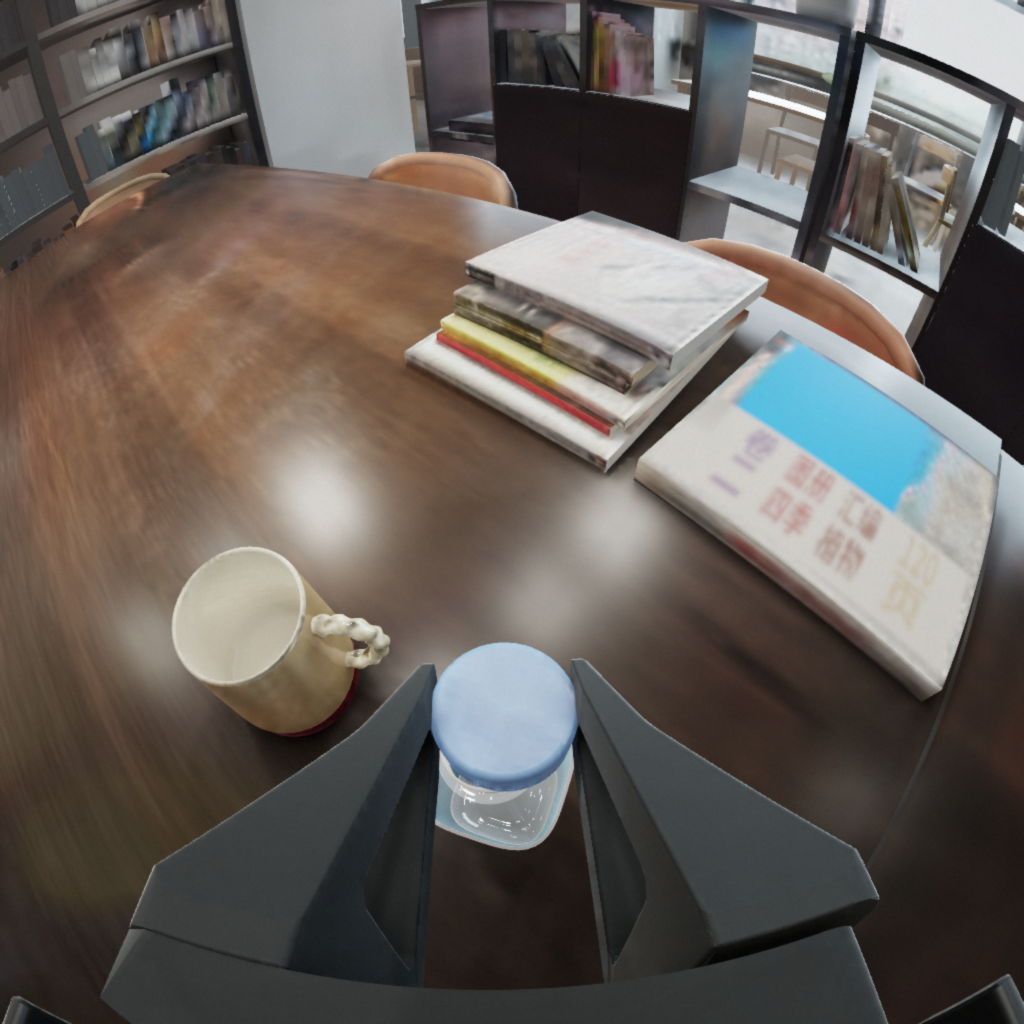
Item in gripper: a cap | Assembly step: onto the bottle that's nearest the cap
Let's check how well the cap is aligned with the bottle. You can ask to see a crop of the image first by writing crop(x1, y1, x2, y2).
crop(430, 640, 680, 890)
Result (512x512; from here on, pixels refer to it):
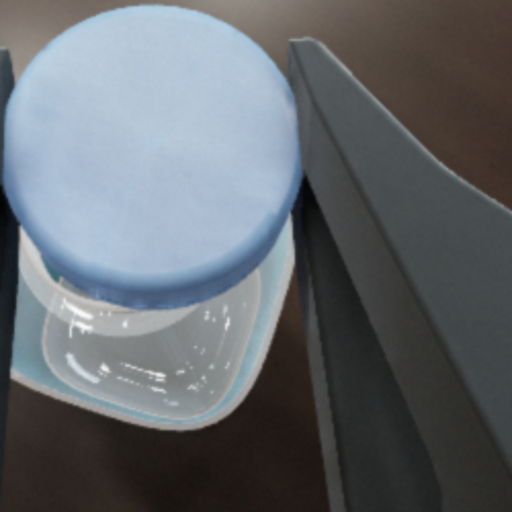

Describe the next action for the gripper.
Move the cap 7 mm left and 1 mm up in the image. Then guide it straight on.
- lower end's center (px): (154, 177)
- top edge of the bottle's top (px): (114, 117)
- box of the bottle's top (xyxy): [14, 119, 211, 306]
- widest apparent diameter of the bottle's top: 199 px
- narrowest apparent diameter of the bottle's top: 187 px
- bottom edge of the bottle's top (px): (111, 307)
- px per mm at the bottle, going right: 7.4
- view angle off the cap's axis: 13.6 deg
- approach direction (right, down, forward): [0.02, 0.60, 0.80]
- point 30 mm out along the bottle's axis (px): (93, 158)
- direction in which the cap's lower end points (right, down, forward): [0.01, 0.60, 0.80]

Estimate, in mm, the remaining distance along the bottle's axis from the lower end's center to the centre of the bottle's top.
Hard to tell when looking along the axis: probably 24 to 39 mm. A side view would help.
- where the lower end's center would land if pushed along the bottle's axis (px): (161, 221)
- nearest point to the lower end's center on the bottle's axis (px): (95, 164)
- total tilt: 0.7 deg
